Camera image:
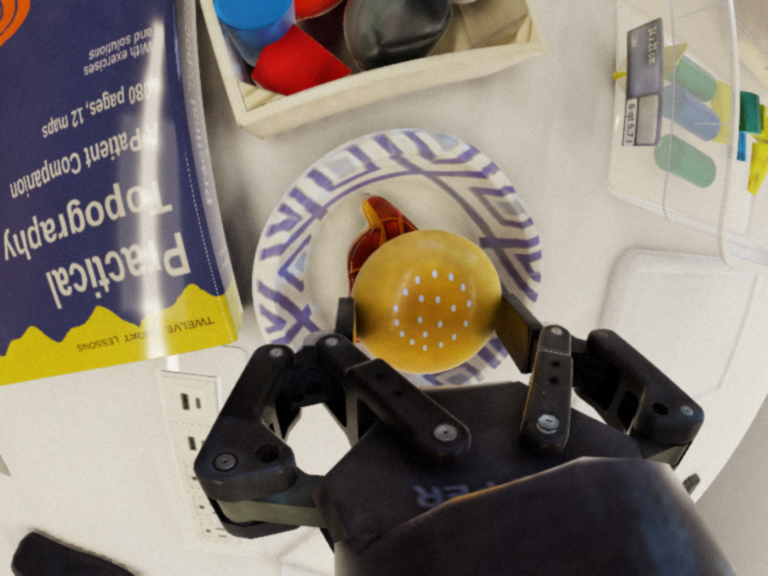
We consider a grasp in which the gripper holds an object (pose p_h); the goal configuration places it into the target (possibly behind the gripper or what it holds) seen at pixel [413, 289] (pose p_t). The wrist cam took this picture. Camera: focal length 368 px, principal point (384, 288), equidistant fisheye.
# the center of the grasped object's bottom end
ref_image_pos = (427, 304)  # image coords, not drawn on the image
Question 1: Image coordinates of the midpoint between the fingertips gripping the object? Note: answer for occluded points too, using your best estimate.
(426, 307)
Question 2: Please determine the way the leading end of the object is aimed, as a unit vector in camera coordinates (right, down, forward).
[-0.07, -0.33, 0.94]
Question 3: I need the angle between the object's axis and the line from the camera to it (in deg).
24 deg
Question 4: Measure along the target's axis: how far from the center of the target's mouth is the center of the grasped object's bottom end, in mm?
8.7 mm
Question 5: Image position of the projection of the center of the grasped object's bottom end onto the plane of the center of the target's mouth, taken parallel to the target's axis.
(422, 298)
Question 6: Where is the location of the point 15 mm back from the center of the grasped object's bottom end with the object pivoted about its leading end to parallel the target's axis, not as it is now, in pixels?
(438, 317)
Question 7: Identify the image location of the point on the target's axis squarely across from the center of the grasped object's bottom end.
(418, 295)
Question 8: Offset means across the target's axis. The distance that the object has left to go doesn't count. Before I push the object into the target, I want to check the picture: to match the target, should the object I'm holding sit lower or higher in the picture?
higher
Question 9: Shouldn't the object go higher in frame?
Yes
